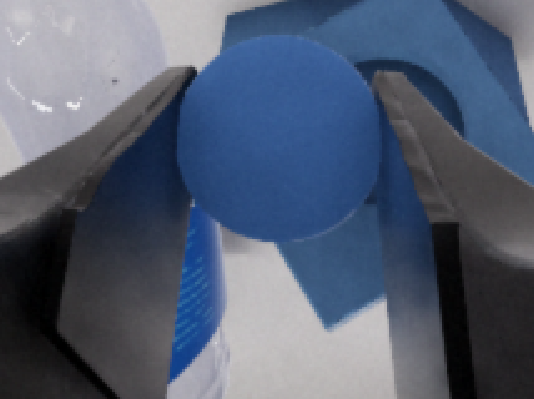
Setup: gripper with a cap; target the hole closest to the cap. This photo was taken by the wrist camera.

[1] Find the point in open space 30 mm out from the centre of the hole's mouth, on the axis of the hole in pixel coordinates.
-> [390, 80]
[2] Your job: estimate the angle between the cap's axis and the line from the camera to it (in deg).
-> 7 deg
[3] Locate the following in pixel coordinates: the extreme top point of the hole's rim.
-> [385, 46]
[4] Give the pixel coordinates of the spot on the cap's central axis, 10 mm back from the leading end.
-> [278, 138]
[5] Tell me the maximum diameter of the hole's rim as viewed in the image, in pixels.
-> 166 px
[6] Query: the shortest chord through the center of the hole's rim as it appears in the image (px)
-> 158 px
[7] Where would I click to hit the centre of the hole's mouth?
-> [386, 124]
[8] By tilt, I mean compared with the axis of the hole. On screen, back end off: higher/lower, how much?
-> Lower, 11°
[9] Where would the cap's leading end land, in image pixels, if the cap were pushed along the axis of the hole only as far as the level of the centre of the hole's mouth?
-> [302, 195]
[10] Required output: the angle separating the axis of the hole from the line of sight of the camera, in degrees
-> 16 deg
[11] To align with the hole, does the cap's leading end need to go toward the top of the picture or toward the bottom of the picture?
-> Up
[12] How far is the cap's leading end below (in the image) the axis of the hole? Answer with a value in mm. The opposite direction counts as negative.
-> 16.0
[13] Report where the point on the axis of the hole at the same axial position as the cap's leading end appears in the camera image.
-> [393, 52]
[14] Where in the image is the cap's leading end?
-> [284, 143]
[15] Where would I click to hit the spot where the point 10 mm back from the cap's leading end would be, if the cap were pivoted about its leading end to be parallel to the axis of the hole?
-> [278, 126]
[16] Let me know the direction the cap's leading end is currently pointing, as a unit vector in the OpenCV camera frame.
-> [-0.01, 0.19, 0.98]
